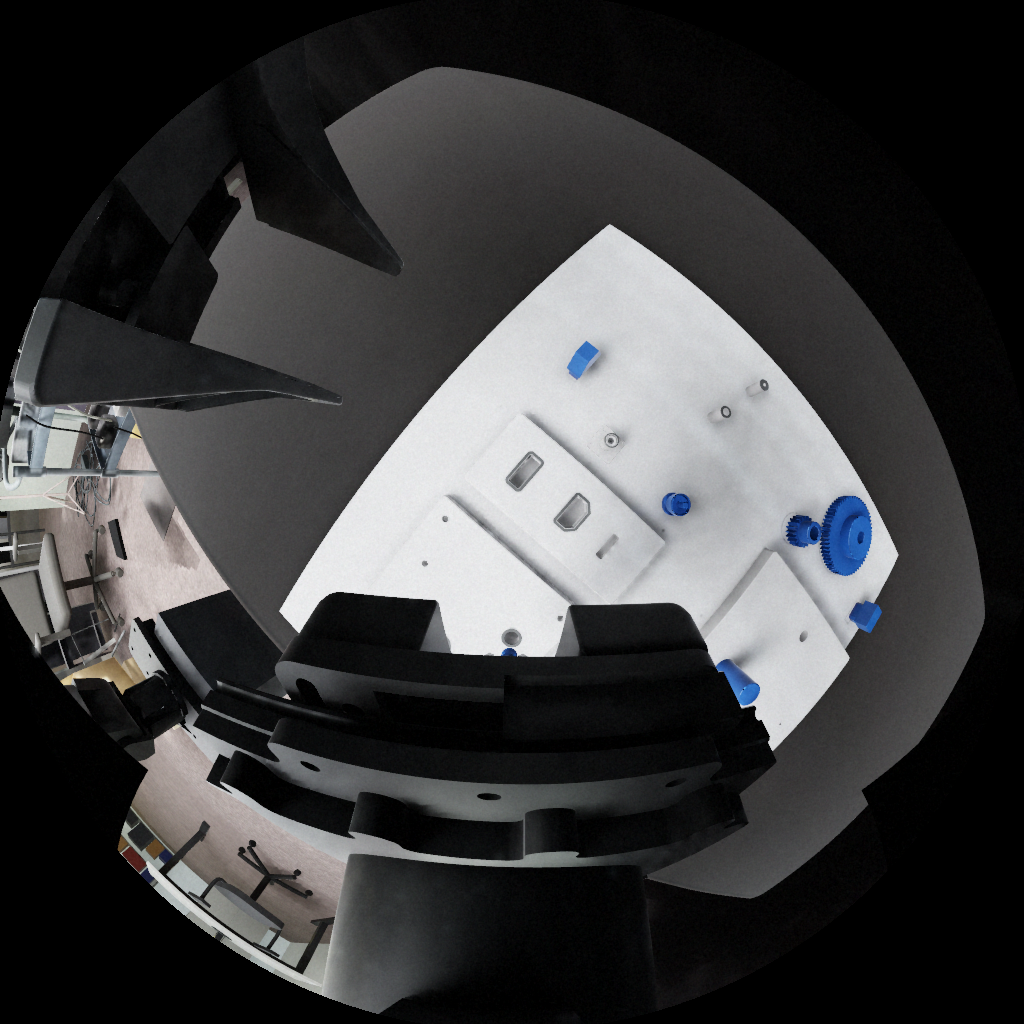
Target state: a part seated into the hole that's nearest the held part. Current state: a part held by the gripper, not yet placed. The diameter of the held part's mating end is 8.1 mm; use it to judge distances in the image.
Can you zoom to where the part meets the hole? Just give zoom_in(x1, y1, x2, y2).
zoom_in(460, 580, 560, 680)
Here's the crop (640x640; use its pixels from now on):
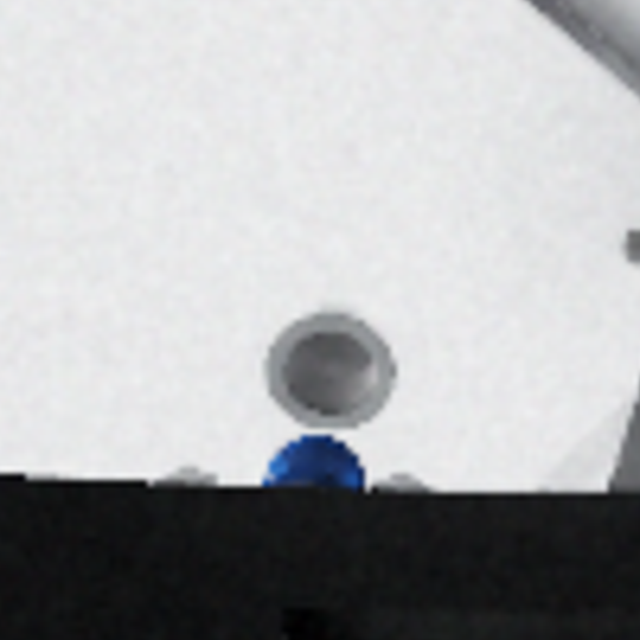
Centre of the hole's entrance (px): (330, 372)
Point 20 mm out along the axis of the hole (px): (315, 460)
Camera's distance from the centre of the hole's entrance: 22.2 cm
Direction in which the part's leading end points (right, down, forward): [0.06, 0.09, 0.99]
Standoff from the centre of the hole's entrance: 3.40 cm
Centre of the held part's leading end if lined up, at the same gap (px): (302, 532)
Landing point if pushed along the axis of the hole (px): (341, 325)
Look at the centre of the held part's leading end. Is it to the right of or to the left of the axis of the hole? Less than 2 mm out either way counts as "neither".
neither
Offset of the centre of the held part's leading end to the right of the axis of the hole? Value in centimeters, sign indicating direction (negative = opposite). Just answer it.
0.04
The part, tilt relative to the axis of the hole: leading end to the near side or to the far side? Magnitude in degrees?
Hard to tell from this view: somewhere between 23.0° to the near side and 22.0° to the far side. A closer look or another angle would help.
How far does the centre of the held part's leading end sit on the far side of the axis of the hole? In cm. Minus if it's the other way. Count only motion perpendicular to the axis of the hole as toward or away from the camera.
-0.51
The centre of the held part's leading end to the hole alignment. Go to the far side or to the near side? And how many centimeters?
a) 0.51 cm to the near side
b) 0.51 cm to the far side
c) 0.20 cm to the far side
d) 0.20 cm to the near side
b
